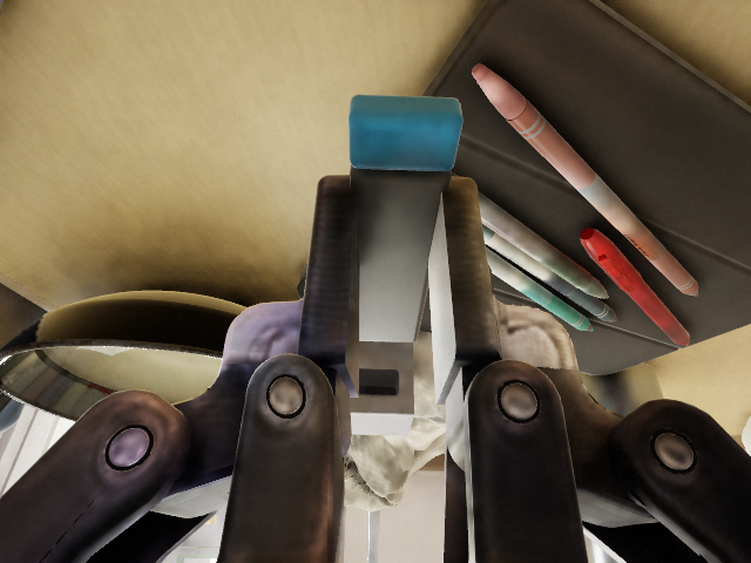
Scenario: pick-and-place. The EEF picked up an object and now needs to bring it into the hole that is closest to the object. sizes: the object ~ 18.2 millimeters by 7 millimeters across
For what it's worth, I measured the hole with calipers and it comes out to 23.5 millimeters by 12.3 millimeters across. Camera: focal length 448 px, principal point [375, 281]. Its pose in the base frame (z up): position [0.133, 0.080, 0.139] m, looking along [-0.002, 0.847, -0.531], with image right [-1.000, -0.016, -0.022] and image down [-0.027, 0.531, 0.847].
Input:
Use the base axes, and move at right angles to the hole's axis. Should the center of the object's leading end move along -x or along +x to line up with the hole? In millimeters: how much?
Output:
+x, 2.7 mm
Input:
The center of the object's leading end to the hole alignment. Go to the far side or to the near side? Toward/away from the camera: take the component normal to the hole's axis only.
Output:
Far side
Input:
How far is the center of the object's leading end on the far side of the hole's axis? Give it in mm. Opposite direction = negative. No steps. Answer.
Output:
-14.6
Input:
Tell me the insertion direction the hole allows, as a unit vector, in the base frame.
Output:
[0.00, 1.00, 0.00]
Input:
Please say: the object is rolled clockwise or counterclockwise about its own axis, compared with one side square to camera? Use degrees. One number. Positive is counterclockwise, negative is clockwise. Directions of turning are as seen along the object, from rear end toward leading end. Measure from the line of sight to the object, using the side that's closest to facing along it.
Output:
4.4
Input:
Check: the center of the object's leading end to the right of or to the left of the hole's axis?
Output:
Right
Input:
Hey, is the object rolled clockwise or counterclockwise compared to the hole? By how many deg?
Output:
Counterclockwise, 0.5 deg
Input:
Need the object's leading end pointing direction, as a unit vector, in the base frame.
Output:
[0.01, 1.00, 0.08]
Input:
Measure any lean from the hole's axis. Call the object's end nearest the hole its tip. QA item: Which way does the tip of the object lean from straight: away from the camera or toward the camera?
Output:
The tip leans 4.6° toward the camera.
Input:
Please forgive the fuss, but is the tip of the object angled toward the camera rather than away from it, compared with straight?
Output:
Yes
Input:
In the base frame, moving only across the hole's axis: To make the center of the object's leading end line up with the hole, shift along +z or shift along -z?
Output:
-z
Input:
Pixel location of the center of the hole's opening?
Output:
[373, 381]
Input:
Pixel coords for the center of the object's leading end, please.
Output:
[385, 332]
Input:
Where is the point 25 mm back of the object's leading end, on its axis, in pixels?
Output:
[390, 280]
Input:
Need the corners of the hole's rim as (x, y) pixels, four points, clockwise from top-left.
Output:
[348, 368], [399, 369], [399, 395], [347, 394]
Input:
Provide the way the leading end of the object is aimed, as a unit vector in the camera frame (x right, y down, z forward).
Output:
[-0.03, 0.60, 0.80]
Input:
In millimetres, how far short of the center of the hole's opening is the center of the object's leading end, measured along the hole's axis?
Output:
82.8 mm
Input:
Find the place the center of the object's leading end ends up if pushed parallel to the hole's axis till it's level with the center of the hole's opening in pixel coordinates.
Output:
[378, 414]
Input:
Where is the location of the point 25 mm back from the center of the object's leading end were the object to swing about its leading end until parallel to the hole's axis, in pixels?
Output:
[389, 287]
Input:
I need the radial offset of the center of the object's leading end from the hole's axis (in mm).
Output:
15.0 mm
